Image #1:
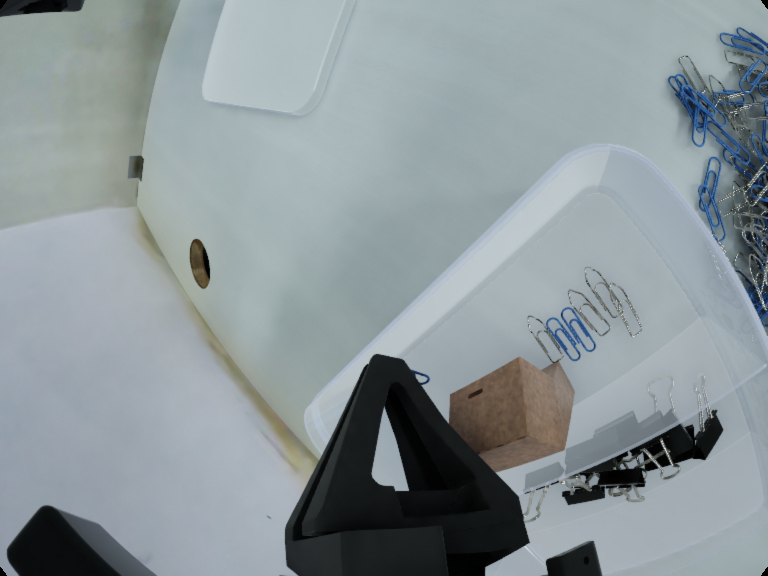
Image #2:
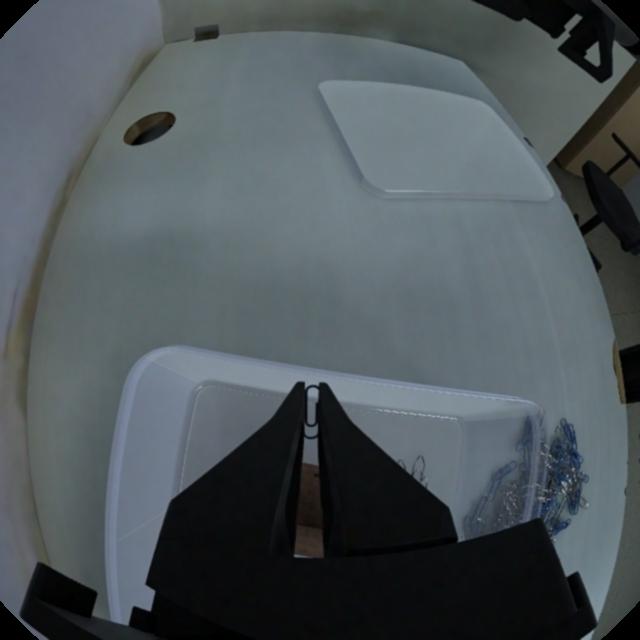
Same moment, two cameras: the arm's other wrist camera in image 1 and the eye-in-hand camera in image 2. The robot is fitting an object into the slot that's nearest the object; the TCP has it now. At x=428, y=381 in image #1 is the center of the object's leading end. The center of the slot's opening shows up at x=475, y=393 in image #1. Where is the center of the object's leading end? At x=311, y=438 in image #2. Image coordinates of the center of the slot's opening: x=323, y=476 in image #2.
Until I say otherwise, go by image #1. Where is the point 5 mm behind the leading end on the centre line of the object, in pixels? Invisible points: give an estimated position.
x=418, y=378

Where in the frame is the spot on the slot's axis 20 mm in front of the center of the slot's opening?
x=443, y=377

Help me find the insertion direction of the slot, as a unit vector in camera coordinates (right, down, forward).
[0.81, 0.50, 0.29]

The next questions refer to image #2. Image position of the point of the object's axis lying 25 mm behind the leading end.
x=311, y=391

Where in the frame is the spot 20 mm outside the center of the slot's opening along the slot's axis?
x=332, y=446

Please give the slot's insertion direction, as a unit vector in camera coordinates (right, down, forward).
[-0.20, 0.93, 0.29]

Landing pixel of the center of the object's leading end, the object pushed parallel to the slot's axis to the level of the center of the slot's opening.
x=303, y=469

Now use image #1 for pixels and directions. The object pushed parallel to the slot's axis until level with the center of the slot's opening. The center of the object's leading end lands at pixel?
x=460, y=397

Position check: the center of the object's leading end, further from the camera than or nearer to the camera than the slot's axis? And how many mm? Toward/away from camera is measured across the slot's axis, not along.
Further, 8.9 mm

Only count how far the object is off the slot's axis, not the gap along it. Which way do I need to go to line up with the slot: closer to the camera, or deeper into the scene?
Closer to the camera.

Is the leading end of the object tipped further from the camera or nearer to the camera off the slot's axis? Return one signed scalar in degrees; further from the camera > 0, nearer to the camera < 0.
-6

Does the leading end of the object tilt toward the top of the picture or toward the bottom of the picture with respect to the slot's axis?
Up

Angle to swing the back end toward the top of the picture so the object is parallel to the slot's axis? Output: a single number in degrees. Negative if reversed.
8

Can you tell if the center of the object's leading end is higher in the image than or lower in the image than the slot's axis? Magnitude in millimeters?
Lower, 4.6 mm

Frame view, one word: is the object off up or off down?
down

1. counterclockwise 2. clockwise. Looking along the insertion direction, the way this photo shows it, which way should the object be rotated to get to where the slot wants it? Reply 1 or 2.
2

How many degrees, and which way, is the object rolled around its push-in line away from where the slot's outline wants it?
7° counterclockwise.
